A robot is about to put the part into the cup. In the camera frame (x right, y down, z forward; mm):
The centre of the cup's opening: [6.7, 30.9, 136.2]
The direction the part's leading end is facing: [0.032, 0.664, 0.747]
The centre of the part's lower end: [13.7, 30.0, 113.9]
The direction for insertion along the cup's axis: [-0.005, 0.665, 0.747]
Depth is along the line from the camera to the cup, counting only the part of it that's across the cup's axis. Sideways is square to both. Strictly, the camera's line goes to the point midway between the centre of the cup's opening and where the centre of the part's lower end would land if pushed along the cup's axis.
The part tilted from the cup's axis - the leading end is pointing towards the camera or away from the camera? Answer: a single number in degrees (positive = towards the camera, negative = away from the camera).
-0.4
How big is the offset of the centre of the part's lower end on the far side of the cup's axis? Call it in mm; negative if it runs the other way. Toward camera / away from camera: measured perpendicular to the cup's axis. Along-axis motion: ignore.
-12.7
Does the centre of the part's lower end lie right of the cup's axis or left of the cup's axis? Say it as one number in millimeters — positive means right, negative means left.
9.3
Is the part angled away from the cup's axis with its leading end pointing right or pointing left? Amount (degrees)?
2.1 degrees right
